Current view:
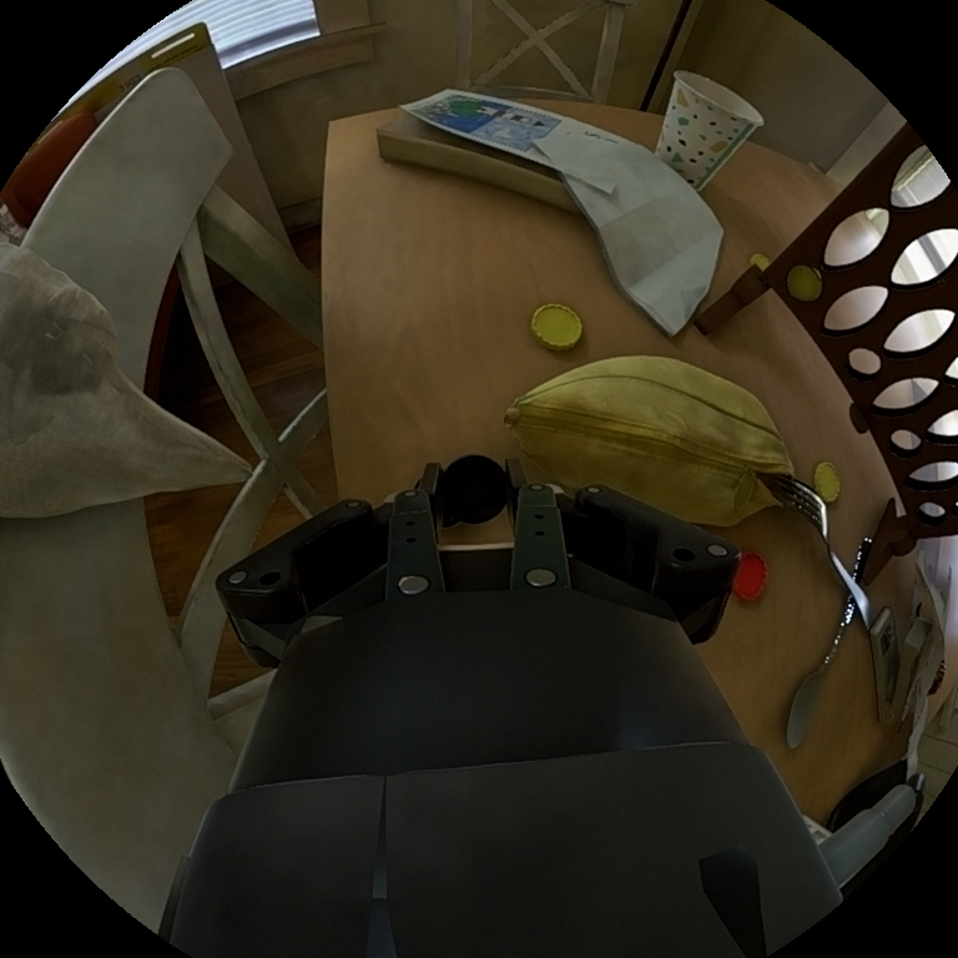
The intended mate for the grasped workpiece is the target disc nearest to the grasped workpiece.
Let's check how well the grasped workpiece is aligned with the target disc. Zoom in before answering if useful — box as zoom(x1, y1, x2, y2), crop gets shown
zoom(410, 430, 590, 610)
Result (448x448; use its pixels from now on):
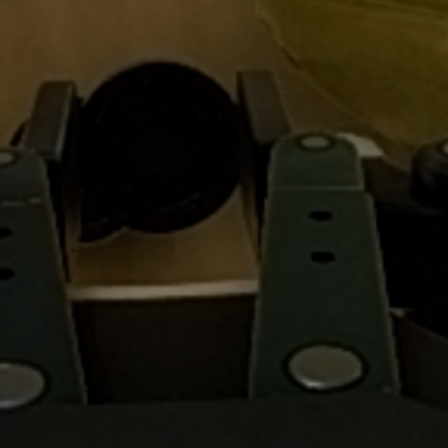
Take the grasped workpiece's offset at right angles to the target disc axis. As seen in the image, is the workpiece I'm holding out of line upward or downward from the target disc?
upward
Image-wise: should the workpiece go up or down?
Down
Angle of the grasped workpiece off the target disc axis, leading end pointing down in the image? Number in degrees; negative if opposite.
-21
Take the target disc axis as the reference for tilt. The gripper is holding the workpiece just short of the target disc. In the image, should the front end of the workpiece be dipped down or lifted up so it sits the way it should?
down
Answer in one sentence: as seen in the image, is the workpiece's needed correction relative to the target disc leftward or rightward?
Its needed correction is leftward.
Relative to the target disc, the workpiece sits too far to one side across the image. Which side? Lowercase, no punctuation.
right
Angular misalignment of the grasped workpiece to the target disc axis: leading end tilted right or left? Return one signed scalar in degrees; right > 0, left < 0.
-1
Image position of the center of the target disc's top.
[77, 169]
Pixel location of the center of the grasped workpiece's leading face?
[158, 140]
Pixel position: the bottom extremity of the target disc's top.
[76, 244]
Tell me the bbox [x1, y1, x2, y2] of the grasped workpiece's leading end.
[73, 56, 242, 221]
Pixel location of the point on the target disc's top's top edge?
[78, 95]
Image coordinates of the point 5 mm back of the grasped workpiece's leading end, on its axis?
[159, 146]
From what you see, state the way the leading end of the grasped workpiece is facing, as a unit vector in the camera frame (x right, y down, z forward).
[-0.06, -0.19, 0.98]
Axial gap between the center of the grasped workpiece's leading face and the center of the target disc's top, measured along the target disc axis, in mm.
Hard to tell from nearly end-on: about 23 to 45 mm. A side view would help.
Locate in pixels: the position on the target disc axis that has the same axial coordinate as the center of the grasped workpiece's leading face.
[69, 153]
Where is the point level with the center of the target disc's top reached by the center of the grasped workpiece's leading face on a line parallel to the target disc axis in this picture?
[154, 158]
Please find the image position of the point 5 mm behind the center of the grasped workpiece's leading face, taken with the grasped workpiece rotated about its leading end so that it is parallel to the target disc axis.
[158, 136]
